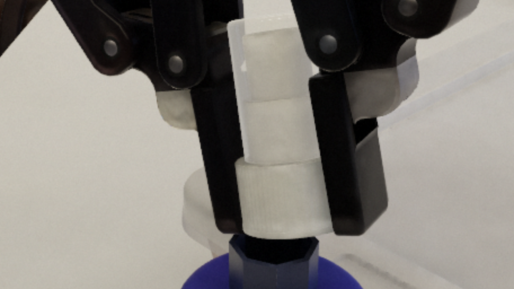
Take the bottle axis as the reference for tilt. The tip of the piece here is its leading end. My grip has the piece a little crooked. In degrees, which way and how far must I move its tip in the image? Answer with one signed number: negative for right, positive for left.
9°
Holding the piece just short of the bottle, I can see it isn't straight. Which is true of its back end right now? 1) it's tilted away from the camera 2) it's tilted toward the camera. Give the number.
1
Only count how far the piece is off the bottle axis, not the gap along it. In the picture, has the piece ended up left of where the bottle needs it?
No
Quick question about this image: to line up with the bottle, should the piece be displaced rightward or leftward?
It should be displaced leftward.
